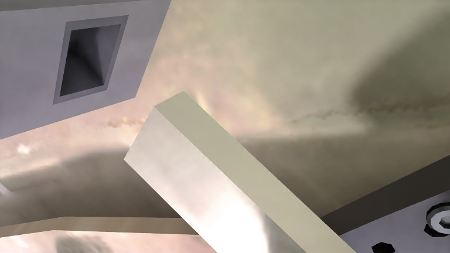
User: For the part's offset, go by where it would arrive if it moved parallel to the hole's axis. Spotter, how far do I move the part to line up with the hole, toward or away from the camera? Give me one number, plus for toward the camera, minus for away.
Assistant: -3.7 mm
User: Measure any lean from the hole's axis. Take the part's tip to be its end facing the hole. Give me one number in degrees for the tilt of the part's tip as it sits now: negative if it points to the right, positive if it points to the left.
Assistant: +5°
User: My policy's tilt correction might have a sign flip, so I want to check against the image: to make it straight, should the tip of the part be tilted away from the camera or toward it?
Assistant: The tip should be tilted away from the camera.
